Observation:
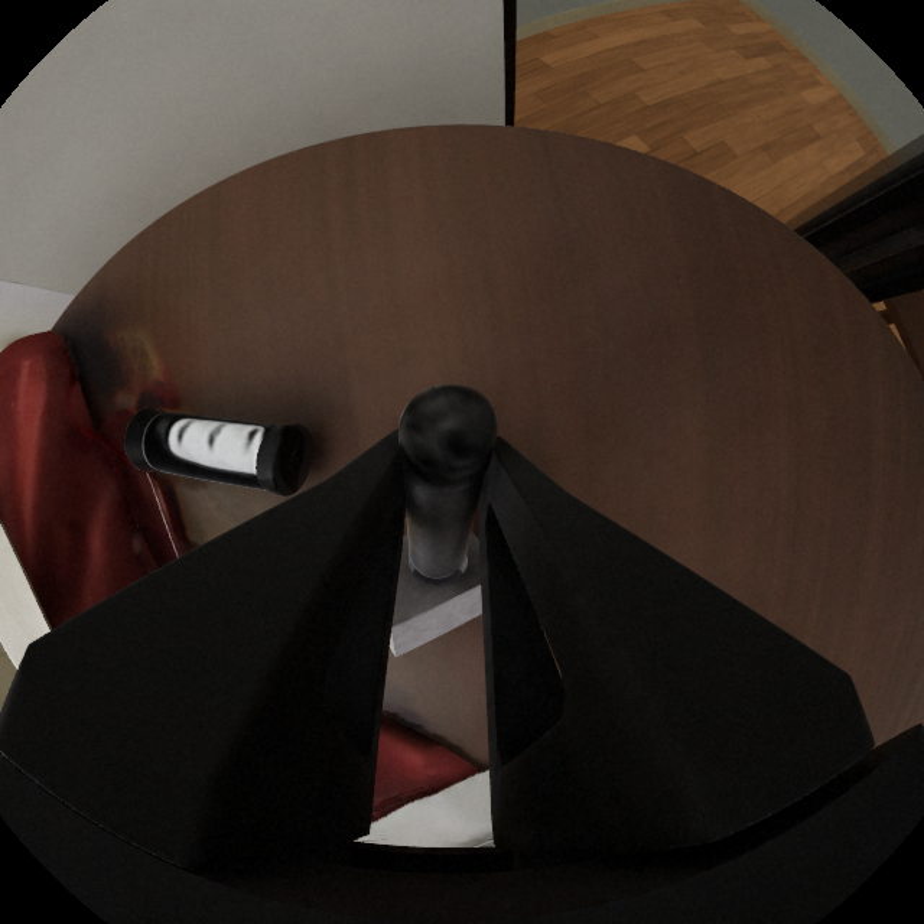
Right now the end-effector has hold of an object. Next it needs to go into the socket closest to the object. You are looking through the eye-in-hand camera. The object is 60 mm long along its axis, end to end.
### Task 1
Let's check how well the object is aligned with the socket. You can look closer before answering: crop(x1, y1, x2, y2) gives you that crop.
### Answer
crop(290, 370, 570, 650)
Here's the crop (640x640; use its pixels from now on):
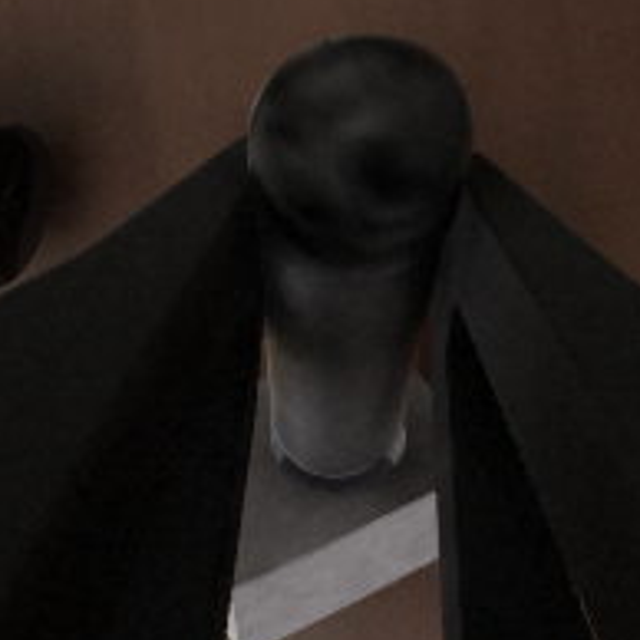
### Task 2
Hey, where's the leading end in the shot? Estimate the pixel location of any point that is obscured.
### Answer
(334, 429)
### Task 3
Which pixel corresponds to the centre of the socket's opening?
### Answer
(337, 435)
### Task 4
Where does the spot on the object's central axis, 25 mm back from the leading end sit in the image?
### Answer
(340, 331)
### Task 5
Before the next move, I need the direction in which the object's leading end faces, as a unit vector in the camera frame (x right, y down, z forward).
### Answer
[-0.08, 0.61, 0.79]
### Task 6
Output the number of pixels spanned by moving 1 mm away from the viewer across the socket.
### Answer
6.2
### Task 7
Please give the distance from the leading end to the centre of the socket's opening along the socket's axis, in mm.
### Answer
1
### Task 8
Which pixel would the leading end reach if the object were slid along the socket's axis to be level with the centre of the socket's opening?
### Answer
(333, 435)
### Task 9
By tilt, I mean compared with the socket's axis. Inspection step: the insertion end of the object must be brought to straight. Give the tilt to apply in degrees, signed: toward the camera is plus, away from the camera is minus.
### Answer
13°
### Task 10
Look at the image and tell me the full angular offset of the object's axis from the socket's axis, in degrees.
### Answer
13
